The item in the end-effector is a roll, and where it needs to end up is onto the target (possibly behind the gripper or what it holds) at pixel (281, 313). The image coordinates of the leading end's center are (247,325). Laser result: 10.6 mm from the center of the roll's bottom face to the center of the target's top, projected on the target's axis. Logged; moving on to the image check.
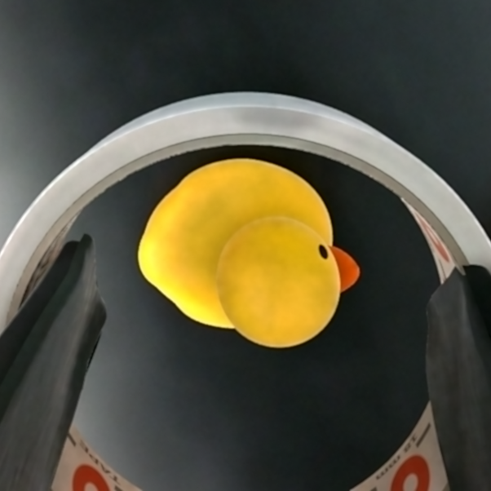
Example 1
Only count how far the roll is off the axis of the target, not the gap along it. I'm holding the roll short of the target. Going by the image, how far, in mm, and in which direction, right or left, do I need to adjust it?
6.9 mm, right
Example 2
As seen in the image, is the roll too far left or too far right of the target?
Too far left
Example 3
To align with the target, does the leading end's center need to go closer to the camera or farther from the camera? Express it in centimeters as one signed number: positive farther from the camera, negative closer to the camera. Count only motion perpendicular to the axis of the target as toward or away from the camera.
0.48
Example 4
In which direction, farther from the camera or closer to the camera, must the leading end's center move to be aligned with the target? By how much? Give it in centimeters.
Farther, 0.48 cm
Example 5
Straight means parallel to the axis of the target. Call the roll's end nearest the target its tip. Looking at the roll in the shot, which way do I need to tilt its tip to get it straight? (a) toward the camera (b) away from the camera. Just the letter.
a
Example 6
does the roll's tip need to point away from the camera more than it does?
no
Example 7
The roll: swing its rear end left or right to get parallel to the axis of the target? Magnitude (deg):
Left, 0.9°
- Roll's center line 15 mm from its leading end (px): (249,370)
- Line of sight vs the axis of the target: 32.7°
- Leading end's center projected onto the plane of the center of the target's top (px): (246,295)
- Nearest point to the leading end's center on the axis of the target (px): (285,345)
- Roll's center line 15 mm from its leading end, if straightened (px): (249,379)
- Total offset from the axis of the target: 0.85 cm
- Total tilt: 6.4°
